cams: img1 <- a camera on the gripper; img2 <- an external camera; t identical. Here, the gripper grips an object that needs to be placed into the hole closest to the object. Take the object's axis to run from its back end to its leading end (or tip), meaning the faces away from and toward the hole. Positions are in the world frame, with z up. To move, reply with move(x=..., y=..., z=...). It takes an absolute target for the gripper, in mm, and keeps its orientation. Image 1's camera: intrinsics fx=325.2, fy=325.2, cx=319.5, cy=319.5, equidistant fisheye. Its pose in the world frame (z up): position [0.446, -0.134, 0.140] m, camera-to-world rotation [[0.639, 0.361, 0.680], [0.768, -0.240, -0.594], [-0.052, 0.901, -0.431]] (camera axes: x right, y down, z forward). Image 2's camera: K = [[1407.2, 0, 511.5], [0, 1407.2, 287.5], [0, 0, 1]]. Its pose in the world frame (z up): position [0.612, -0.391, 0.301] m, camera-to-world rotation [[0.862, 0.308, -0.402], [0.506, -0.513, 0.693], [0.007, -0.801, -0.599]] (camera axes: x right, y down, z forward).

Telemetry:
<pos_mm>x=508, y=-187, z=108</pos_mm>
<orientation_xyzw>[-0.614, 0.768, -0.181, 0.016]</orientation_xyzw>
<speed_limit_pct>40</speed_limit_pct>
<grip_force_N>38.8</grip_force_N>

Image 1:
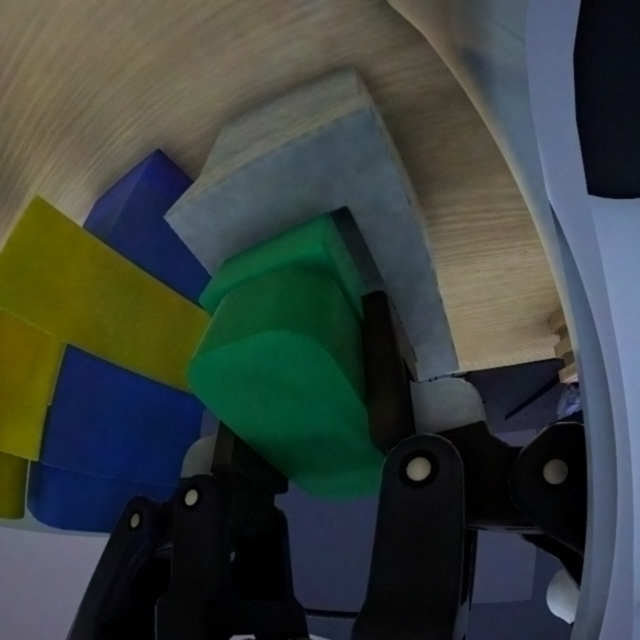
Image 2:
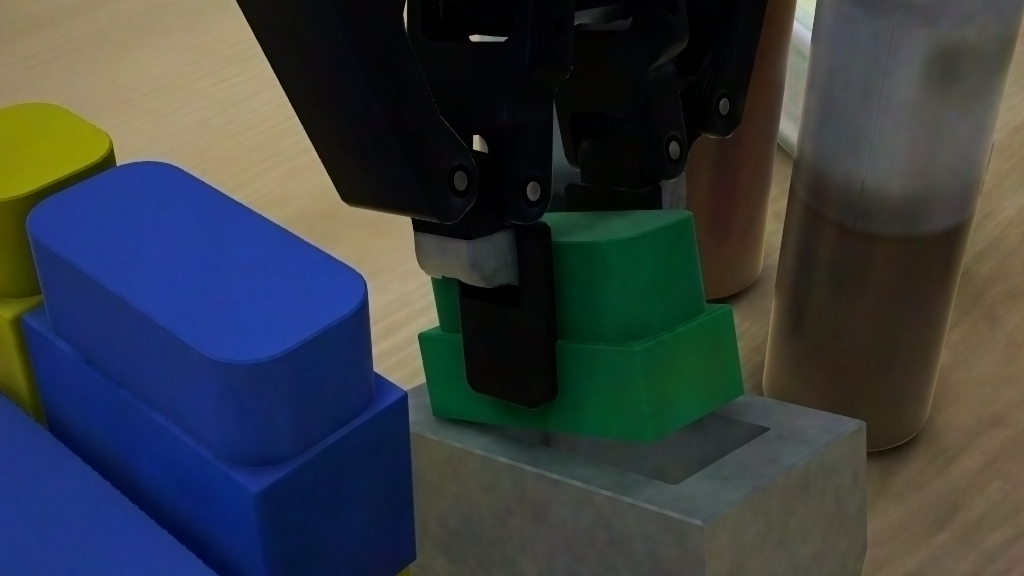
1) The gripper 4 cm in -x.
move(x=468, y=-187, z=108)
